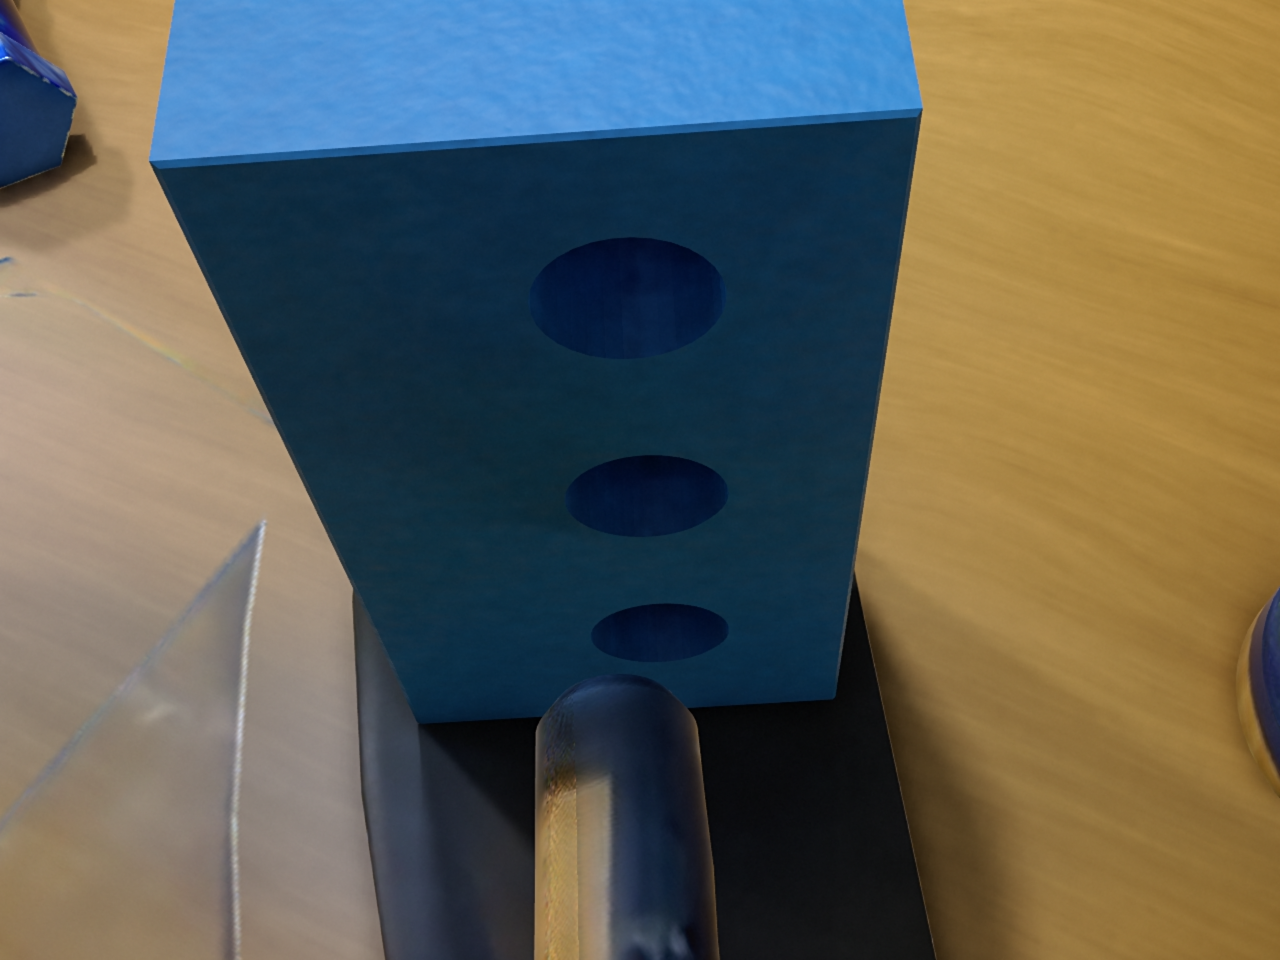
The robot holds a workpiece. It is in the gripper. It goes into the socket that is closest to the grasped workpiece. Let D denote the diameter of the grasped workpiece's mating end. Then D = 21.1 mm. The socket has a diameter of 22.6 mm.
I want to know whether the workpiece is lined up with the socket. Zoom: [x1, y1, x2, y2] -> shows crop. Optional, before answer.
[260, 280, 940, 960]
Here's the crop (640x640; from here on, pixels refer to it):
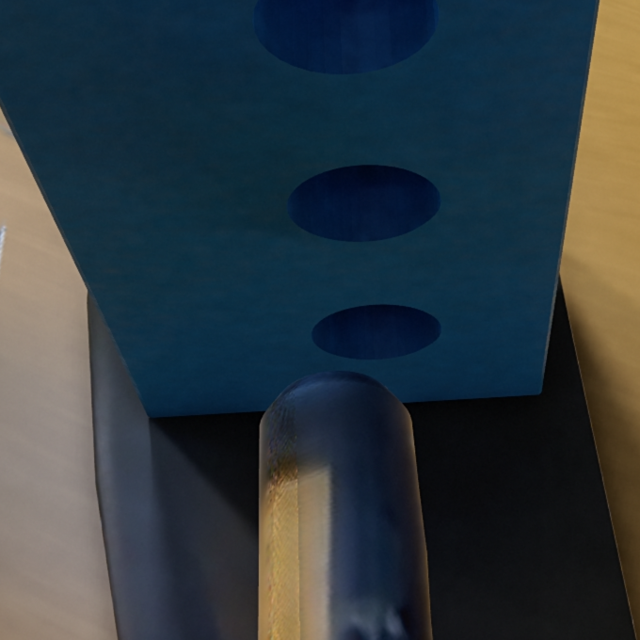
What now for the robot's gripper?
Swing the workpiece's back end 16° away from the viewer, pivoting on its leading end. Move the workpiece 5 mm to the right and 3 mm toward the viewer. Then slide it straight in.
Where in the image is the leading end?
(334, 406)
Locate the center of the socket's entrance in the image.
(364, 205)
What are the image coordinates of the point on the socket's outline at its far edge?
(364, 242)
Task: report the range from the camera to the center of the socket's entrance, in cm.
21.0 cm
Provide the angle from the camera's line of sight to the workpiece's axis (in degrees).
52°
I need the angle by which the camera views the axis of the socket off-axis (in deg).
60°
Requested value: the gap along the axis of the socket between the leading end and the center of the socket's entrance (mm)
30 mm
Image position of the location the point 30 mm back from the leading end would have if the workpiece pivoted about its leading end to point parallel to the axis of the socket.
(342, 627)
